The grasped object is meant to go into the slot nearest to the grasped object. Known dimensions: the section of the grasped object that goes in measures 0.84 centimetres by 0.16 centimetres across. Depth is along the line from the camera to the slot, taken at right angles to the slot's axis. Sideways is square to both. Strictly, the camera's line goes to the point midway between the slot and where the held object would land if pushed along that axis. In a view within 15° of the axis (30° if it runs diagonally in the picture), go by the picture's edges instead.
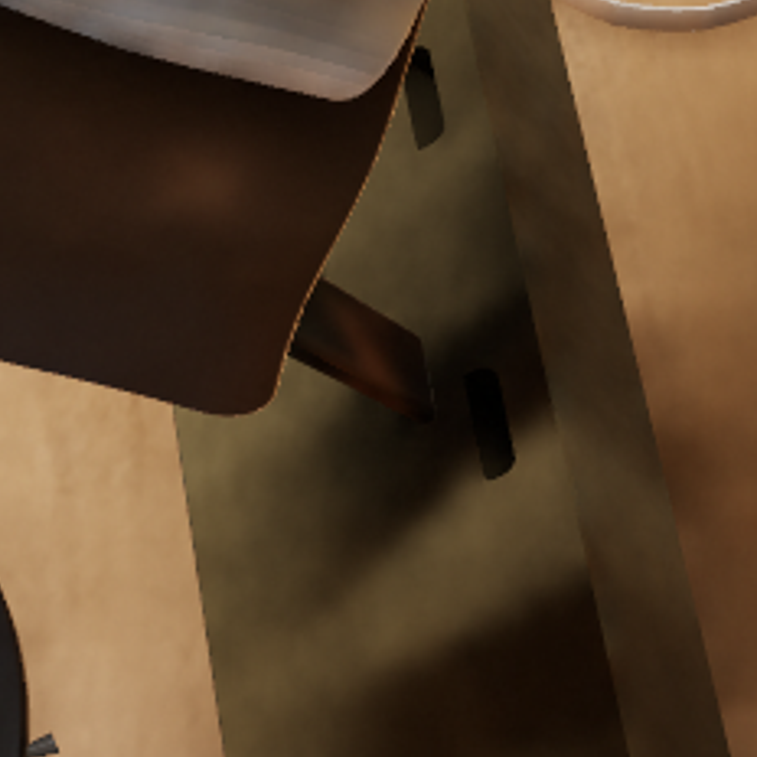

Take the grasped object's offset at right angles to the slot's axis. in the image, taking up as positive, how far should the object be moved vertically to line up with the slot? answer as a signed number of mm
-1 mm
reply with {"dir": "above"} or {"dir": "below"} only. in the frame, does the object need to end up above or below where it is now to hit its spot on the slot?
{"dir": "below"}
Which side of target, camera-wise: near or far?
Far.
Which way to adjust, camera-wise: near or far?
Near.
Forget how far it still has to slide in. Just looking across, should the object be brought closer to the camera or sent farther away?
closer
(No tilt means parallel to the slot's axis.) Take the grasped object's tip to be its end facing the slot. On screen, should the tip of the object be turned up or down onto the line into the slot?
up
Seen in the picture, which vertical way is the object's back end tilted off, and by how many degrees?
Up, 5°
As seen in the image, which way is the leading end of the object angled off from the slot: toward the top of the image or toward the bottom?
bottom
